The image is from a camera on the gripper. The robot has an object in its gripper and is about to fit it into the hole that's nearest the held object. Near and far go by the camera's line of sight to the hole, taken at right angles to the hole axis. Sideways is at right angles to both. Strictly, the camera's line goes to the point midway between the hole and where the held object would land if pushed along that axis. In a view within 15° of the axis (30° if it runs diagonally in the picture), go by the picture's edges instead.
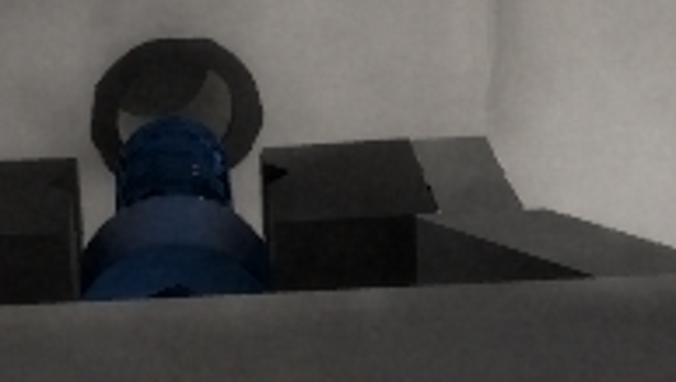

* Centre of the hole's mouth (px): [176, 116]
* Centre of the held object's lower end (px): [172, 167]
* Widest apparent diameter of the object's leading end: 113 px
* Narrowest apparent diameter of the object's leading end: 105 px
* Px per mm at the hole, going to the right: 13.5
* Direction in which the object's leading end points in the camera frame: [0.00, -0.34, 0.94]
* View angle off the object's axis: 21.2°
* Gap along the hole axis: 4 mm
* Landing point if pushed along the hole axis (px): [164, 147]
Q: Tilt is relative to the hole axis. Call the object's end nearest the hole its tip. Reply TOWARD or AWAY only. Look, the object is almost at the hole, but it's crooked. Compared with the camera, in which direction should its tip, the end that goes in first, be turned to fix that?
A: TOWARD
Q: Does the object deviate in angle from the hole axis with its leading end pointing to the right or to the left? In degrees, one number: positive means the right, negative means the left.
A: +7.8
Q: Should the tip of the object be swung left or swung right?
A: It should be swung left.
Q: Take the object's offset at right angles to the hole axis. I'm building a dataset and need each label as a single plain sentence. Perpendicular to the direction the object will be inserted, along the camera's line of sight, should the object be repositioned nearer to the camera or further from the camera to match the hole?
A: It should be repositioned nearer to the camera.
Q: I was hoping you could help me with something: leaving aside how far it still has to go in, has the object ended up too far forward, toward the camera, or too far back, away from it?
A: back
